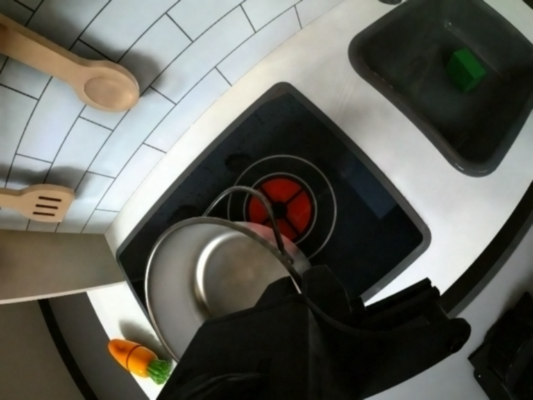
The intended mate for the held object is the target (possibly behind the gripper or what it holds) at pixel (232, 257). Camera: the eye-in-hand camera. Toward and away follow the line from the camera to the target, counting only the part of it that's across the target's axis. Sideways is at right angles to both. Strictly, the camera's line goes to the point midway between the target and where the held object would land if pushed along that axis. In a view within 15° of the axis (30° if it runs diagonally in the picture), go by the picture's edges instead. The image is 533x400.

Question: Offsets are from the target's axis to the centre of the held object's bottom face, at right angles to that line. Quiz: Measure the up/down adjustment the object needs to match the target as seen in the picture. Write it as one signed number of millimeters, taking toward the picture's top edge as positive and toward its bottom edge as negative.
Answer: +32.1 mm
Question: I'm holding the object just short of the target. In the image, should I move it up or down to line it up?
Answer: up
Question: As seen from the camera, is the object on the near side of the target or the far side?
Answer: near
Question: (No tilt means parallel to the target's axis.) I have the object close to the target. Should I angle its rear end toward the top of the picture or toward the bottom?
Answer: Top
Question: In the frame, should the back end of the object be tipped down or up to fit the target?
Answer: up
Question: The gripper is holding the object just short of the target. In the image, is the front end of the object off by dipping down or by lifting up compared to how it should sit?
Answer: up
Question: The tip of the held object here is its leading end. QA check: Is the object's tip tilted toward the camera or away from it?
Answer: The tip is tilted 7° toward the camera.
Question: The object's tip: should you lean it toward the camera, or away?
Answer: away
